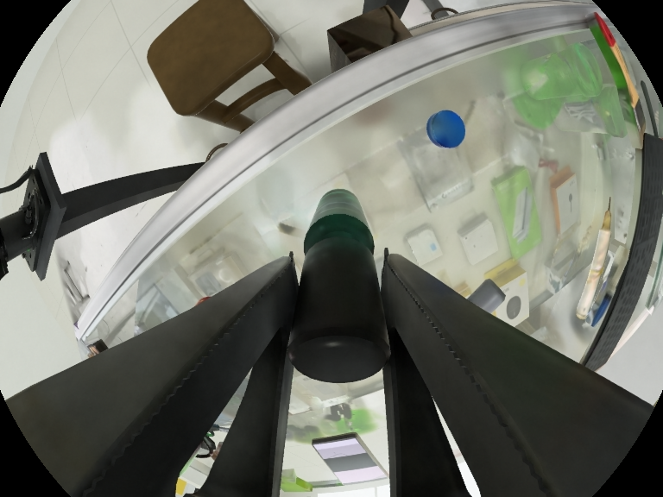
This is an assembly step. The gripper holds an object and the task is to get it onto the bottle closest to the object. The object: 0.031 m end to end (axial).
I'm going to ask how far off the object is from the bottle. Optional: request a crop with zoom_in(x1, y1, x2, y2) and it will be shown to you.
zoom_in(200, 160, 470, 430)
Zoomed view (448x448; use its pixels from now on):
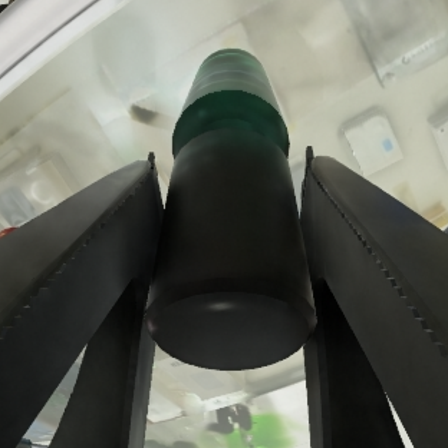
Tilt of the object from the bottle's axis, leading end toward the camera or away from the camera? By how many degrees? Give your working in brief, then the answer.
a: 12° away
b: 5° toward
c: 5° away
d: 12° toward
If it were straight, the object would be seen about 26° from end-on
It's seen about 38° from end-on
Its back end leans 38 - 26 = 12° away from the camera, so its leading end points toward the camera
So: d
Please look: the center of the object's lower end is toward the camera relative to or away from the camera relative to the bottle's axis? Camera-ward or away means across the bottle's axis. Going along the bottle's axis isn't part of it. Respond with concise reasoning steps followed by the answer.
Leading end at (231, 179), bottle at (230, 158)
Gap along the axis ≈ 20.5 mm
Pushed straight on, it lands at (231, 138)
Its miss has a component of 20.5 px toward the camera
Scale that way ≈ 4.15 px/mm
Offset = 20.5 / 4.15 = 4.9 mm
So: Toward
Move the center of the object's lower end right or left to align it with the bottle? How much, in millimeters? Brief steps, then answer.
Leading end at (231, 179), bottle at (230, 158)
Gap along the axis ≈ 20.5 mm
Pushed straight on, it lands at (231, 138)
Its miss has a component of 0.7 px right
Scale that way ≈ 4.49 px/mm
Offset = 0.7 / 4.49 = 0.2 mm
So: Left, 0.2 mm
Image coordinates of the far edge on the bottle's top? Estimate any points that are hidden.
(230, 198)
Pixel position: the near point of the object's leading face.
(231, 127)
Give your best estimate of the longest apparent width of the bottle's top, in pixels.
90 px
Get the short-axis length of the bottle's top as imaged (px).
82 px
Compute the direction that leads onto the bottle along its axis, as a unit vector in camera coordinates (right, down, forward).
[0.03, -0.37, 0.93]
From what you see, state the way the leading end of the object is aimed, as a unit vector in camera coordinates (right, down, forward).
[0.03, -0.55, 0.84]
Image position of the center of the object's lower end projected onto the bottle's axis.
(229, 203)
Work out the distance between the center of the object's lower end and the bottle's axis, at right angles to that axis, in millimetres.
4.9 mm
